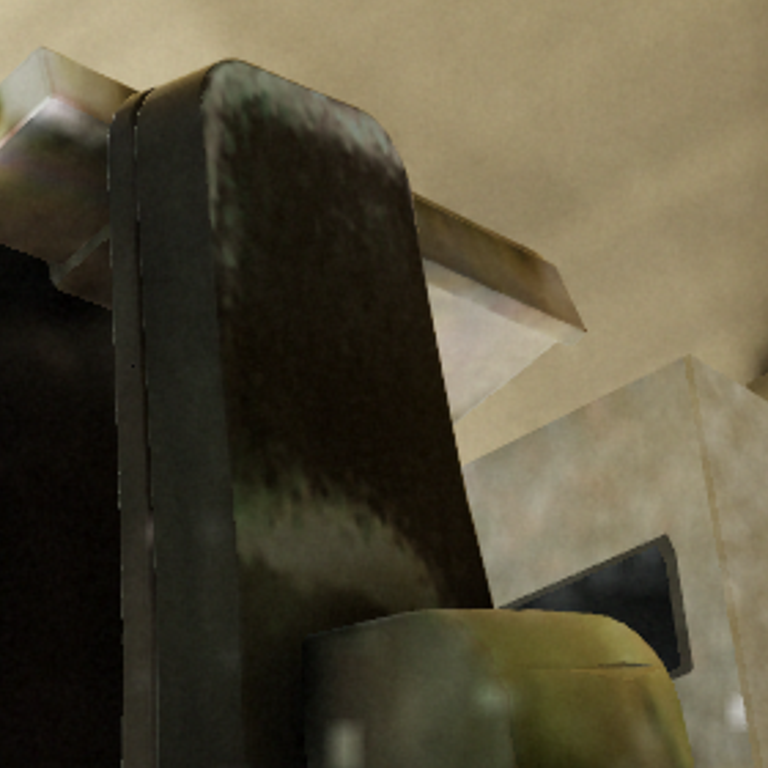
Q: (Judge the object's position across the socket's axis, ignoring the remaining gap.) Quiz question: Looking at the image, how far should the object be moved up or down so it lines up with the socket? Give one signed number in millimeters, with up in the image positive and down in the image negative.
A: -15.0 mm
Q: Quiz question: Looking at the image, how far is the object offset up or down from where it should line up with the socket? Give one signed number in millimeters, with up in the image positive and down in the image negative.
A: +15.0 mm
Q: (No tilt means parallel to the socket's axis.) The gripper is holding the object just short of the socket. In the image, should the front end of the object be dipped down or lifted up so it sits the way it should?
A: down
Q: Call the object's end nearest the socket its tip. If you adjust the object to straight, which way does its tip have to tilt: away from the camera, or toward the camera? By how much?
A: Toward the camera, 10 degrees
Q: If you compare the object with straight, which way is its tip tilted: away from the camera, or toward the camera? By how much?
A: Away from the camera, 10 degrees
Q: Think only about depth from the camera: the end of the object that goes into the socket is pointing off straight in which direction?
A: Away from the camera
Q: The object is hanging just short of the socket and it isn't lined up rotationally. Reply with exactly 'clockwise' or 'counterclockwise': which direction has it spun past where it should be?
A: counterclockwise
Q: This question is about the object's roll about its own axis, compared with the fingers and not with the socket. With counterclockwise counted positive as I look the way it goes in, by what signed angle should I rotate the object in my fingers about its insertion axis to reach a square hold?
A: -16°
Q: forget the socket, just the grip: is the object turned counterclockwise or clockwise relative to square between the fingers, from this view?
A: counterclockwise
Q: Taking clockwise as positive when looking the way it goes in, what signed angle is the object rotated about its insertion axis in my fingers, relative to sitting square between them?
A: -16°
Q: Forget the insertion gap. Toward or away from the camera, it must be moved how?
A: Toward the camera
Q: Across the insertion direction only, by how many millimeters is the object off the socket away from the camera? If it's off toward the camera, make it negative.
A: +7.4 mm
